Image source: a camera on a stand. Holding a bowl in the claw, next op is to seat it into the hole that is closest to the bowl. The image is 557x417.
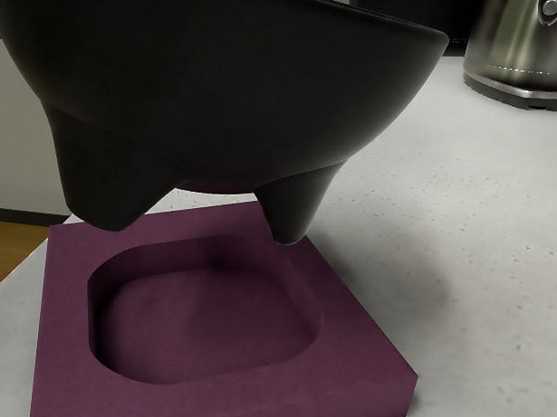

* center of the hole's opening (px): (200, 294)
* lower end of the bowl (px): (181, 184)
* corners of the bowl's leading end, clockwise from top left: (68, 131), (250, 156), (321, 250), (64, 231)
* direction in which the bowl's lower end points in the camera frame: [-0.23, 0.83, 0.51]
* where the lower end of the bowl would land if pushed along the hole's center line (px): (187, 289)

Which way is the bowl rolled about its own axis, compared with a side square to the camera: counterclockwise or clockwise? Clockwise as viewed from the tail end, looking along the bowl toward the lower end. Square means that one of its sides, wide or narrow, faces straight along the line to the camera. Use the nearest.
counterclockwise

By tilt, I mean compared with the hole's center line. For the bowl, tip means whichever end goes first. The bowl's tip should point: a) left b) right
b

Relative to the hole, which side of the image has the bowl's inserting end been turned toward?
Left

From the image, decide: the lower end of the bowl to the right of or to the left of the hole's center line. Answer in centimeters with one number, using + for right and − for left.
-0.46

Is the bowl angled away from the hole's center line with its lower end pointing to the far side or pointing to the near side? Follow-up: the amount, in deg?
0°

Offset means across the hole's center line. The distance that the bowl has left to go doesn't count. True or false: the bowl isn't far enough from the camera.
False

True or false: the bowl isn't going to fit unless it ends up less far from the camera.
True
